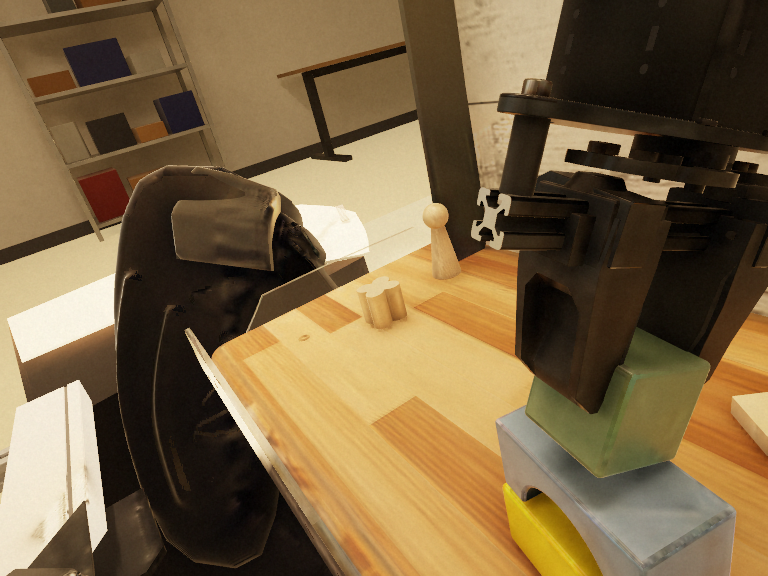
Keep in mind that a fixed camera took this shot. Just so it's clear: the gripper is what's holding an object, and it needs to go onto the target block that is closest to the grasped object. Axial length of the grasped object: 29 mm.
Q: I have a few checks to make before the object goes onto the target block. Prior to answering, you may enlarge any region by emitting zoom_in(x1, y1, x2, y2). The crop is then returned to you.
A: zoom_in(388, 196, 768, 576)
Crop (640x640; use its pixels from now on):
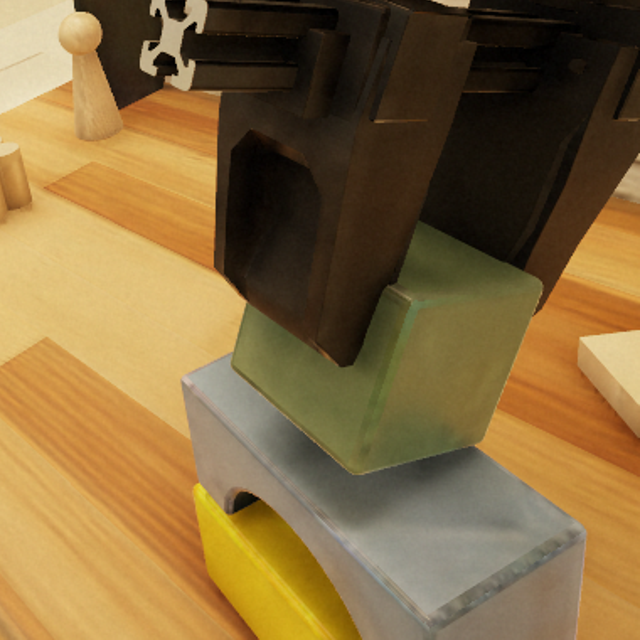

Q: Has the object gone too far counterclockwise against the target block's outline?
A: Yes

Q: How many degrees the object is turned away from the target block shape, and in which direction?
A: 3° counterclockwise

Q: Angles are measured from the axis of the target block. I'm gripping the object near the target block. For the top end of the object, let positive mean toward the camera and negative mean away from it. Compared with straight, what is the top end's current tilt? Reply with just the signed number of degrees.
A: -13

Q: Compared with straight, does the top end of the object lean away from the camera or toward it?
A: away

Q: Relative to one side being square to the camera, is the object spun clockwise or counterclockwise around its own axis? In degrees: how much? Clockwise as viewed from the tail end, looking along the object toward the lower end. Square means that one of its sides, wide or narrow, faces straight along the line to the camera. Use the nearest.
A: Clockwise, 35 deg

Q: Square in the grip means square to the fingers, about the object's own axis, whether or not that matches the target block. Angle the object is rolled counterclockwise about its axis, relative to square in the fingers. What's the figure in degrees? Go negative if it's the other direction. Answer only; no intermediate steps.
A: -1

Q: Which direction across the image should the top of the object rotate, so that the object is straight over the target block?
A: Left

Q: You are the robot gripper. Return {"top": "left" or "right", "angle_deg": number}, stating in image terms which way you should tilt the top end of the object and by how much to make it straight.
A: {"top": "left", "angle_deg": 18}
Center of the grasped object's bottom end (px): (349, 405)
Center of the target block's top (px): (350, 438)
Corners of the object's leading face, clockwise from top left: (224, 368), (347, 347), (485, 446), (352, 481)
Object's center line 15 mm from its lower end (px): (375, 326)
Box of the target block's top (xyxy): [176, 314, 592, 629]
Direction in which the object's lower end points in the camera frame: [-0.13, 0.94, 0.33]
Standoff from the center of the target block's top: 7 mm
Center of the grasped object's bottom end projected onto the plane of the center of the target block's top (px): (351, 439)
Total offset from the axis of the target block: 0 mm
